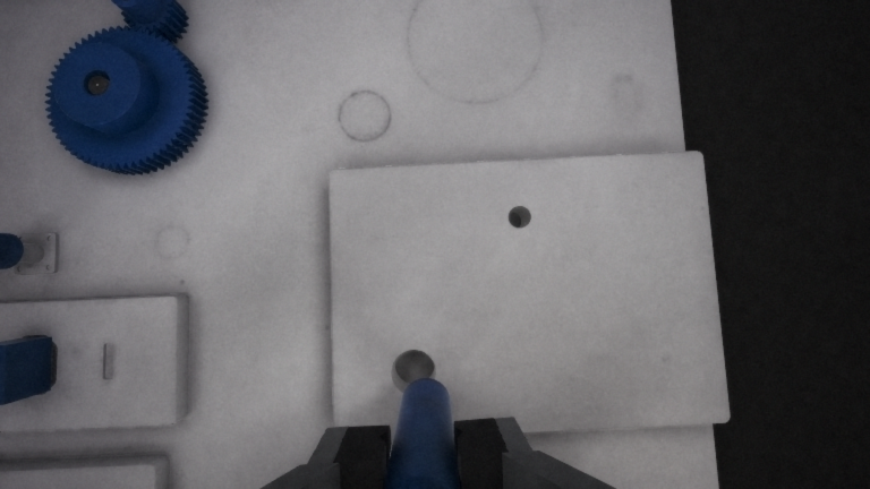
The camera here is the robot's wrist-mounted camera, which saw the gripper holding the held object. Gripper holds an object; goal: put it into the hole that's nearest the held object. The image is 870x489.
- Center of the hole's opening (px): [413, 372]
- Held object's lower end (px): [425, 401]
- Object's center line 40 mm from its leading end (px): [423, 481]
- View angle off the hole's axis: 16 degrees
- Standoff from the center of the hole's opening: 19 mm
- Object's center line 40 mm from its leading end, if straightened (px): [420, 468]
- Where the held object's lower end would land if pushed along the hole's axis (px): [427, 383]

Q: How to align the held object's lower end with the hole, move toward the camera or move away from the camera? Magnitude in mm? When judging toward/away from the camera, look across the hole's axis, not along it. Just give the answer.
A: Toward, 3 mm

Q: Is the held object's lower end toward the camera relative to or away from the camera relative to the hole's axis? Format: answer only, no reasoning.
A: Away

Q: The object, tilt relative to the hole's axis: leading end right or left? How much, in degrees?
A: Left, 1 degree

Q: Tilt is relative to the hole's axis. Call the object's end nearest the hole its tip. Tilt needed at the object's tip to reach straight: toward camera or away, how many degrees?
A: Away, 4°

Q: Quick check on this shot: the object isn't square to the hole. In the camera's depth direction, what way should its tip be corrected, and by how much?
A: Away from the camera, 4°
